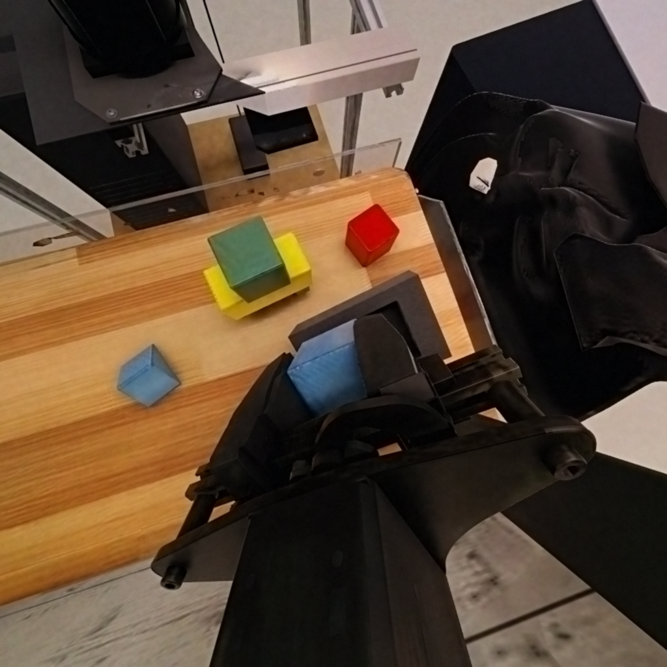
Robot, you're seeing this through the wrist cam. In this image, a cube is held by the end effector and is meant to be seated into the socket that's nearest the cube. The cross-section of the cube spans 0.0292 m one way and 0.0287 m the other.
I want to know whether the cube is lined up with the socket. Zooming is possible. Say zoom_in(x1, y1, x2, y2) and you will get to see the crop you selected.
zoom_in(250, 260, 490, 500)
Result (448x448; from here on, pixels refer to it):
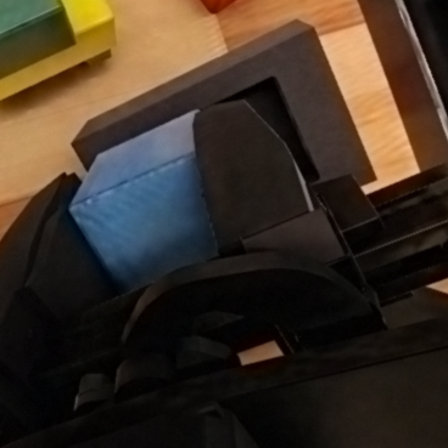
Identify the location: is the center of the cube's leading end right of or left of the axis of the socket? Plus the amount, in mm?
19 mm left
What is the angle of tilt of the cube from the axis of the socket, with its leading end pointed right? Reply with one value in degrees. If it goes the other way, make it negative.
+0.9
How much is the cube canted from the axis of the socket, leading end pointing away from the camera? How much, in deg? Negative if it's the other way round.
-0.9
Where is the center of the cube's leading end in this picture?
[171, 178]
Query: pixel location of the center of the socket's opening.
[242, 153]
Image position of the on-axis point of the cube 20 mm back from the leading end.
[166, 216]
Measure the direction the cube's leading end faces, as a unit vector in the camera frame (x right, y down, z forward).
[0.09, -0.33, 0.94]
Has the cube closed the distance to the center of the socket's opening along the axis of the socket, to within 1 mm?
no
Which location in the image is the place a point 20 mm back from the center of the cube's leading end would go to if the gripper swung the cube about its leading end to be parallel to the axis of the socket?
[167, 214]
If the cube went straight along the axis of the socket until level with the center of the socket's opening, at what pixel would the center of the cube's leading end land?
[174, 153]
